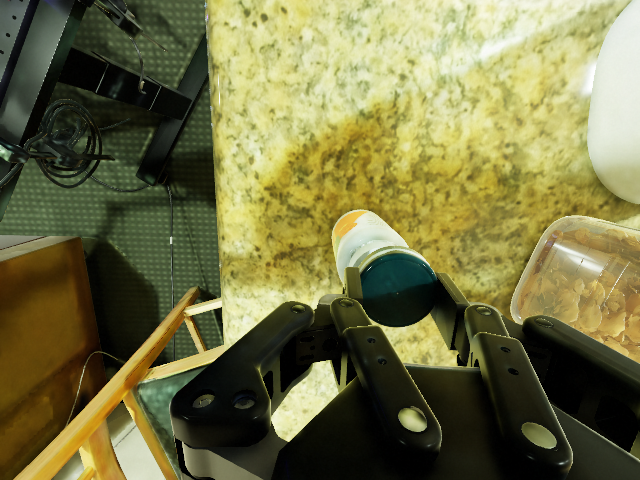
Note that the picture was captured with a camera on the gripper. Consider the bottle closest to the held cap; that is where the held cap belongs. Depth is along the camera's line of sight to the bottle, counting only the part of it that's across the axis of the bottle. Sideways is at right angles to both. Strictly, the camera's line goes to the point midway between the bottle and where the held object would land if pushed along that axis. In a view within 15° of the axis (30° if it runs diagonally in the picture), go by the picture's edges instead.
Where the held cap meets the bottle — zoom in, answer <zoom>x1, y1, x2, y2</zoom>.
<zoom>280, 150, 450, 320</zoom>
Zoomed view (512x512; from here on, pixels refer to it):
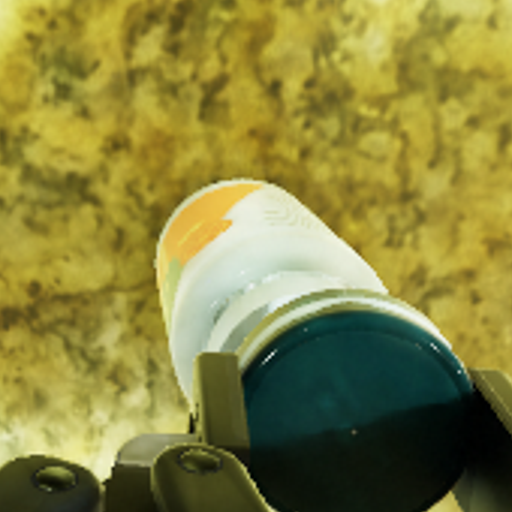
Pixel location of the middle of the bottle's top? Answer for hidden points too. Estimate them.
(307, 385)
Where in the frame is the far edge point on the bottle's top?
(350, 463)
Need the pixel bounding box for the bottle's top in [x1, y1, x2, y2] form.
[212, 294, 403, 472]
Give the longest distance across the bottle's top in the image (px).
195
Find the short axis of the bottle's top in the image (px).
177
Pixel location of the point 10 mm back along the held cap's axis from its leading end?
(349, 419)
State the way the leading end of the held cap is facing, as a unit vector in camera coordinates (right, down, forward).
[0.08, -0.29, 0.95]
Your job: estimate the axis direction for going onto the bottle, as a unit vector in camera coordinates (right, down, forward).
[0.00, -0.26, 0.97]
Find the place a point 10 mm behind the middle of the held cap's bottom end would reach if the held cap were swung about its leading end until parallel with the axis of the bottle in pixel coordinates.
(354, 418)
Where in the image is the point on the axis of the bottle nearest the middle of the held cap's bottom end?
(327, 423)
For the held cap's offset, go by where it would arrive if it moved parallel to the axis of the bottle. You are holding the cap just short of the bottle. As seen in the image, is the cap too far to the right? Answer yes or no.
Yes
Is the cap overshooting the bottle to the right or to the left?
right
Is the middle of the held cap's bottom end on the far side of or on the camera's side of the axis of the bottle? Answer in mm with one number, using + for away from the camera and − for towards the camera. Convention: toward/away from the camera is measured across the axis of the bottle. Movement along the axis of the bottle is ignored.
-3.7
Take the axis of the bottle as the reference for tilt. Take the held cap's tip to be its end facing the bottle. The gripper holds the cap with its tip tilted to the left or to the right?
The tip is tilted to the right.
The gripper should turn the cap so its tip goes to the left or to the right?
So the tip goes to the left.
